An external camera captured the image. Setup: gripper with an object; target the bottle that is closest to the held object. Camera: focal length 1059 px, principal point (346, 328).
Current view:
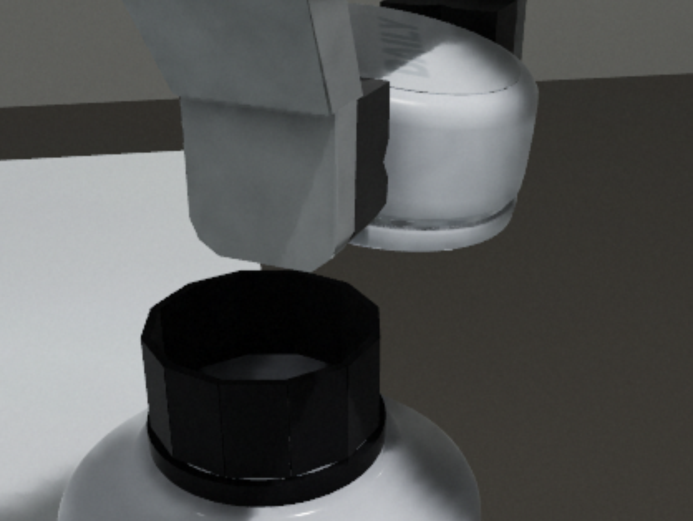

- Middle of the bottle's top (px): (262, 321)
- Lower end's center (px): (366, 180)
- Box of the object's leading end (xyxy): [219, 120, 511, 254]
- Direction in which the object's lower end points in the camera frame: [-0.18, 0.83, 0.53]
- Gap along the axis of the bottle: 20.5 mm
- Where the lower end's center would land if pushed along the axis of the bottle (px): (366, 313)
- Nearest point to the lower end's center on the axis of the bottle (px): (255, 187)
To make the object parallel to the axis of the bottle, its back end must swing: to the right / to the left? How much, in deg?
Left, 11°
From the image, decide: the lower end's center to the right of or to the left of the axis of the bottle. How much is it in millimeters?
Right, 15.0 mm
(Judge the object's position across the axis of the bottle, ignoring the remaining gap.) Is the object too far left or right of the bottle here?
right
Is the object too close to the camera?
No.
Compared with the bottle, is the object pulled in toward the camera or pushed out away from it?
Pushed out
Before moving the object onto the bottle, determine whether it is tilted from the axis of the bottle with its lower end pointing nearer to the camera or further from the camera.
Further
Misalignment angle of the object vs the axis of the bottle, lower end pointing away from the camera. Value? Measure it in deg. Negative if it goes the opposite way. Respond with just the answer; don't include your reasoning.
3
